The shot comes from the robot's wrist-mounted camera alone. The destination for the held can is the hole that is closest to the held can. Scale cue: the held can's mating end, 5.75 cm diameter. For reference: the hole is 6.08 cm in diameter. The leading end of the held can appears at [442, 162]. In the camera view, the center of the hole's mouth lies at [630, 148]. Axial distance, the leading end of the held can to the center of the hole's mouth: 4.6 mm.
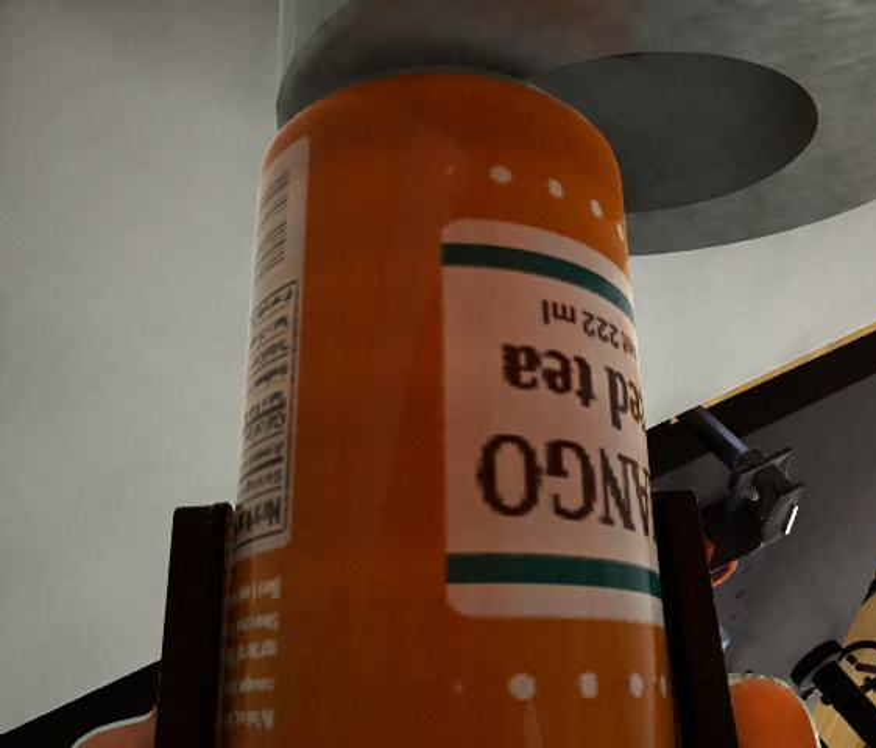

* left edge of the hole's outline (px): [454, 155]
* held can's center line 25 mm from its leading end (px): [443, 299]
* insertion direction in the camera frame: [-0.02, -0.98, 0.20]
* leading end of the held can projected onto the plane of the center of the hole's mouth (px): [441, 136]
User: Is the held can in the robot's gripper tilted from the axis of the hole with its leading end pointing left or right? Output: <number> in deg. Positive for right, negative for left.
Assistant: -1
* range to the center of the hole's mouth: 16.2 cm
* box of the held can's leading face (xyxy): [289, 60, 591, 236]
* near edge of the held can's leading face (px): [421, 60]
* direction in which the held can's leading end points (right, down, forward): [-0.03, -0.93, 0.36]
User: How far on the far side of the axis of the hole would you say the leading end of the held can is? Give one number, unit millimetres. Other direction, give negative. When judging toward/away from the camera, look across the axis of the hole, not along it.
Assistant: -7.5
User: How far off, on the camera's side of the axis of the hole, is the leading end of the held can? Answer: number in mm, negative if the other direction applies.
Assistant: 7.5
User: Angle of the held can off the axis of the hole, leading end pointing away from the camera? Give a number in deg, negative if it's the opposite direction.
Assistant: 10
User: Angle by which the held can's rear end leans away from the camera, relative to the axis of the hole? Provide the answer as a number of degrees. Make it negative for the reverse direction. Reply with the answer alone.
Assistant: -10
